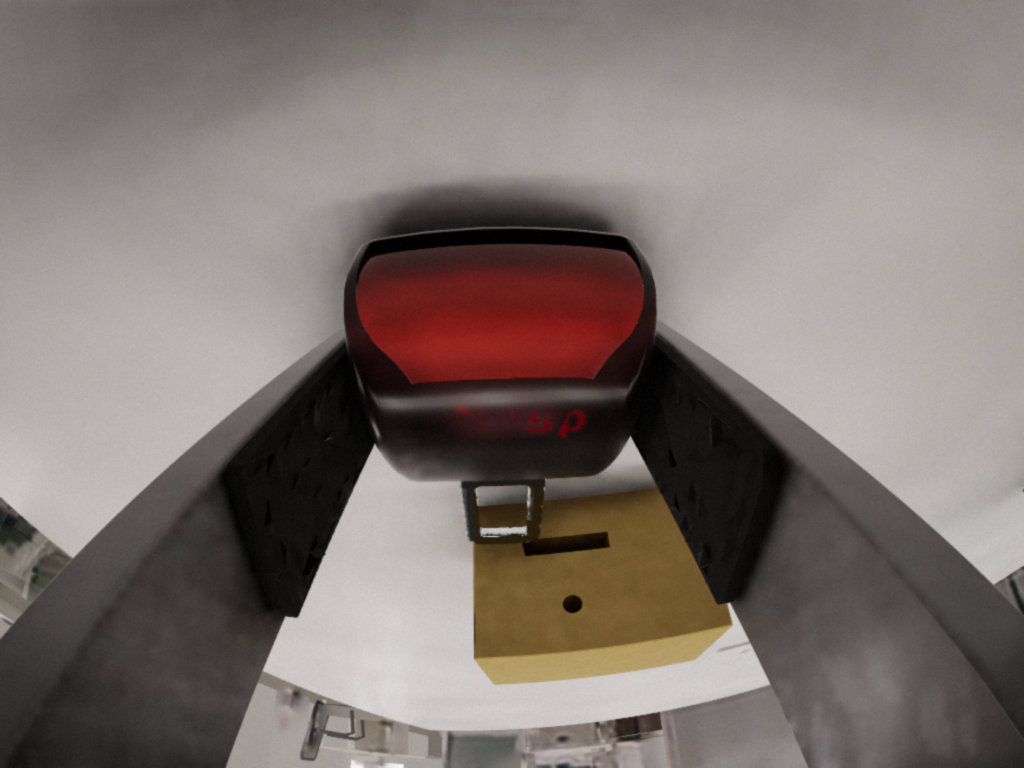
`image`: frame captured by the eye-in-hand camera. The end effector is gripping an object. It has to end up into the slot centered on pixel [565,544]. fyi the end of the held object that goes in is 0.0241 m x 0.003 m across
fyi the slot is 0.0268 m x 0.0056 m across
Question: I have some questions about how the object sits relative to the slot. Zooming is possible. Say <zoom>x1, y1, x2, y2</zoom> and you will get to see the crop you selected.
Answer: <zoom>370, 290, 690, 610</zoom>
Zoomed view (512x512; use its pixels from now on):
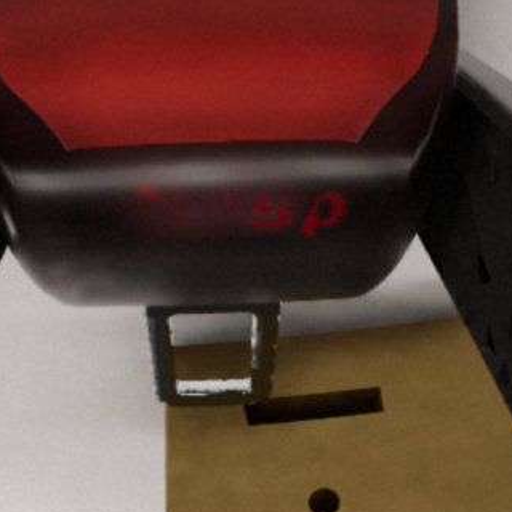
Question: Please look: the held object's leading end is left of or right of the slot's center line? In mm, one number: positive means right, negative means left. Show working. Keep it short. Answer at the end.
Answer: Leading end at [213, 400], slot at [313, 406]
Gap along the axis ≈ 10.7 mm
Pushed straight in, it lands at [219, 425]
Its miss has a component of 95.3 px left
Scale that way ≈ 5.25 px/mm
Offset = 95.3 / 5.25 = 18.2 mm
=> -18.2
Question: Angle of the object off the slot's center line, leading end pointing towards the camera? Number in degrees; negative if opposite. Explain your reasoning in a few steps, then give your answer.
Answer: If it were straight, the object would be seen about 28° from end-on
It's seen about 30° from end-on
Its rear end leans 30 - 28 = 2° farther from the camera, so its leading end points closer to the camera
=> 2
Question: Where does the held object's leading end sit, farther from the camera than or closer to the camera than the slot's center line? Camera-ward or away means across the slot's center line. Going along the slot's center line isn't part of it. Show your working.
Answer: Leading end at [213, 400], slot at [313, 406]
Gap along the axis ≈ 10.7 mm
Pushed straight in, it lands at [219, 425]
Its miss has a component of 8.2 px closer to the camera
Scale that way ≈ 4.64 px/mm
Offset = 8.2 / 4.64 = 1.8 mm
=> Closer
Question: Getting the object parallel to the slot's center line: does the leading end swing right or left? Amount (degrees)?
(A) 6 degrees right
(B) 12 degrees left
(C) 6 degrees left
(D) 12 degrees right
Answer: A
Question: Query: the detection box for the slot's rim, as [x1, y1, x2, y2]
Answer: [242, 386, 383, 424]
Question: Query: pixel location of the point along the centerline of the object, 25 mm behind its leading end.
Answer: [212, 319]
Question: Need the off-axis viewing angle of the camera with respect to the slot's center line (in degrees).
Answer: 26
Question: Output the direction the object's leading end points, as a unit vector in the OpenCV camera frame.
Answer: [-0.01, 0.75, 0.66]
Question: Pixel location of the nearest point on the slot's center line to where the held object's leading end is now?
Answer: [313, 380]
